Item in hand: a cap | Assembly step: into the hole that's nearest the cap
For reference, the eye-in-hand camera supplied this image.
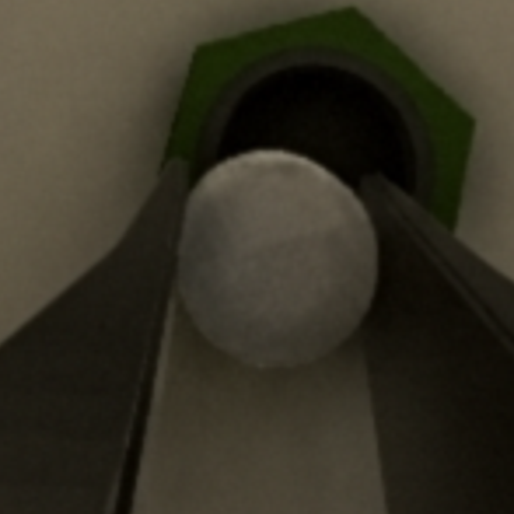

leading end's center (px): (268, 244)
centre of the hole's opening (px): (315, 163)
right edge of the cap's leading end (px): (359, 243)
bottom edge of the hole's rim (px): (318, 269)
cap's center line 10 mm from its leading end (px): (276, 258)
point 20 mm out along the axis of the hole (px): (330, 151)
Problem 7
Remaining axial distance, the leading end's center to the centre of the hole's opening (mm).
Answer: Can't tell exactly from nearly end-on: probably 2 to 18 mm. A side view would settle it.
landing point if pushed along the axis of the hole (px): (265, 243)
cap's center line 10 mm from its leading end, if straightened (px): (272, 244)
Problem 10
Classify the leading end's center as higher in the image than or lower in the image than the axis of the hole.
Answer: lower
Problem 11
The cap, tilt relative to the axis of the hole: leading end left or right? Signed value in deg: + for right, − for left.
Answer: -3
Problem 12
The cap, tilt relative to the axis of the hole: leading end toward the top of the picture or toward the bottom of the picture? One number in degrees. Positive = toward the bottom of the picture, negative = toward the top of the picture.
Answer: -11
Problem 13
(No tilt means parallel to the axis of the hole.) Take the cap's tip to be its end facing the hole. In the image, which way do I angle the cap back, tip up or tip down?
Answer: Tip down
